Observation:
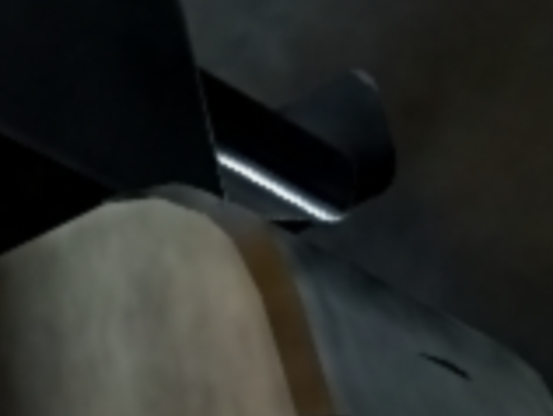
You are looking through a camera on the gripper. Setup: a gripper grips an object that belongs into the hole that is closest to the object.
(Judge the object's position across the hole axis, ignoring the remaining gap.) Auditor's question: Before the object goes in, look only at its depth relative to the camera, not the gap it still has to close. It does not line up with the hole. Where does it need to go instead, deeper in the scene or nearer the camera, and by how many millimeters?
Deeper in the scene, 2.5 mm

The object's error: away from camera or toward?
Toward the camera.

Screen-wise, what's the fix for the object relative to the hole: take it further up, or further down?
Take it further up on the screen.

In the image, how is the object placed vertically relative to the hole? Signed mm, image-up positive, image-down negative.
-0.7 mm

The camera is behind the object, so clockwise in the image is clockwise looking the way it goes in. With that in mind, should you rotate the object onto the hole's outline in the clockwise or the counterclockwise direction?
Rotate it in the counterclockwise direction.

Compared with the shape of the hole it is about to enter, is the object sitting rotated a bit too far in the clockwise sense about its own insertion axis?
Yes

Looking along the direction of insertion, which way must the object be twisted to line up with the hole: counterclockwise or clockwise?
counterclockwise
